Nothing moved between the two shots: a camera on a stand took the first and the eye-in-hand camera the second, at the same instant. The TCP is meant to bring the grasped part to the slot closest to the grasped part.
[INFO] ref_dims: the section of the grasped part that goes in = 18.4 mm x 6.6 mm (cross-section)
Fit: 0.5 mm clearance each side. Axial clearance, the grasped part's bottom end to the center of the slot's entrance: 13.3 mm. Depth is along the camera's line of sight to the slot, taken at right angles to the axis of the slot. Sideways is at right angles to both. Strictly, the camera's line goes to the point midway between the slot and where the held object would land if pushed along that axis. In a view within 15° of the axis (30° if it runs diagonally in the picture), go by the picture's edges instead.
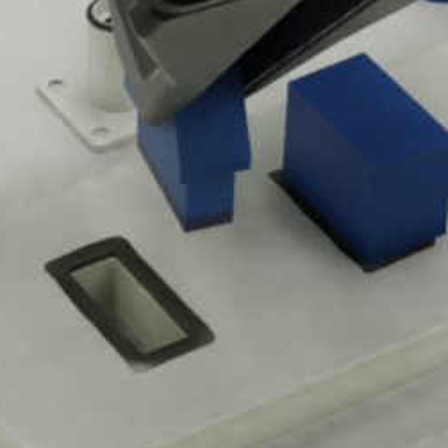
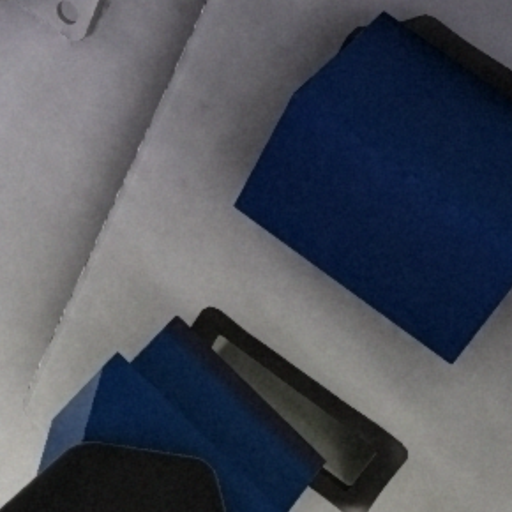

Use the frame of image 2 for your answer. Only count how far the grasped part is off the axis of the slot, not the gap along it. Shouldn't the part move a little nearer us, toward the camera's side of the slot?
No

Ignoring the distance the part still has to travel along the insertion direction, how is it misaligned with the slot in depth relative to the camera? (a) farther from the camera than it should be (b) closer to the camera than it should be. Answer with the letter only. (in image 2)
b

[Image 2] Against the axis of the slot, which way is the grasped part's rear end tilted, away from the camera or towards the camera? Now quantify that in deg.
1° towards

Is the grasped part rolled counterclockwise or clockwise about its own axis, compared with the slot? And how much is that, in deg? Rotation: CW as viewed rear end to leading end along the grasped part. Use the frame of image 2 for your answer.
12° clockwise

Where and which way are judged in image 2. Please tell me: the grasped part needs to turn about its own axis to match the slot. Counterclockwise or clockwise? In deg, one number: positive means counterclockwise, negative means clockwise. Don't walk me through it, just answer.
+12

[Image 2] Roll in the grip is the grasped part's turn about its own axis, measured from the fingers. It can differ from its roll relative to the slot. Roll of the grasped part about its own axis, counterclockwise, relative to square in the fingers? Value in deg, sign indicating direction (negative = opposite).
-6
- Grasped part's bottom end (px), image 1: (184, 183)
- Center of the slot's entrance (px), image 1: (128, 301)
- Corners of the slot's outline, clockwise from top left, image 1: (65, 269), (114, 249), (192, 334), (142, 355)
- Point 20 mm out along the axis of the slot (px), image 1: (128, 183)
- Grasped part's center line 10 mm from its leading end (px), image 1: (186, 123)
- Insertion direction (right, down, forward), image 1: [0.02, 0.78, 0.62]
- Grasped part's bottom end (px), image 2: (232, 405)
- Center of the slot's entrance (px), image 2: (282, 413)
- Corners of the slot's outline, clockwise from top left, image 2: (217, 331), (379, 450), (346, 493), (191, 378)
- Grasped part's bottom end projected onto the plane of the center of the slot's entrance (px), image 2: (299, 329)
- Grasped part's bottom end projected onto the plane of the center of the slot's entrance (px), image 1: (183, 261)

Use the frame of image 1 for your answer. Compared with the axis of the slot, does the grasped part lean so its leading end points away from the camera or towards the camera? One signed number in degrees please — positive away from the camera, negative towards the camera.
0
